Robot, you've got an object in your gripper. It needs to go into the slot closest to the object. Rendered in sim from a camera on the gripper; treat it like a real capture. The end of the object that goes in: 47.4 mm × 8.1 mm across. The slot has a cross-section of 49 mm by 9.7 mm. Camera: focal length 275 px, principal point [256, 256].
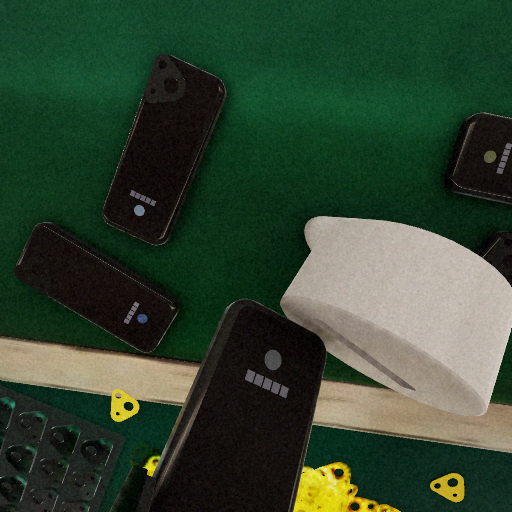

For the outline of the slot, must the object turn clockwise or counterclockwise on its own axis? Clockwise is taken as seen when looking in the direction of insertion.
counterclockwise

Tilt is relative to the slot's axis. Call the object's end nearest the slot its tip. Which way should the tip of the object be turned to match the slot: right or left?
Right

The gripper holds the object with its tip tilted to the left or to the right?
The tip is tilted to the left.

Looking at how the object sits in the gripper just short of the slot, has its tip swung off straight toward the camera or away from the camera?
Its tip has swung 7° away from the camera.

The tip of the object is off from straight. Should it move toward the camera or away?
toward
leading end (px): [282, 317]
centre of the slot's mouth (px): [362, 354]
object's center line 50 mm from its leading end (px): [239, 454]
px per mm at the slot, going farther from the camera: 0.7
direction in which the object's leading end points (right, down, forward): [0.34, -0.80, 0.49]
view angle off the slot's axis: 77°
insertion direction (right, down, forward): [0.55, -0.77, 0.32]
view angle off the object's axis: 71°
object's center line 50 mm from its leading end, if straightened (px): [211, 433]
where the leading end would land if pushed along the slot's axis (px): [288, 308]
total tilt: 16°
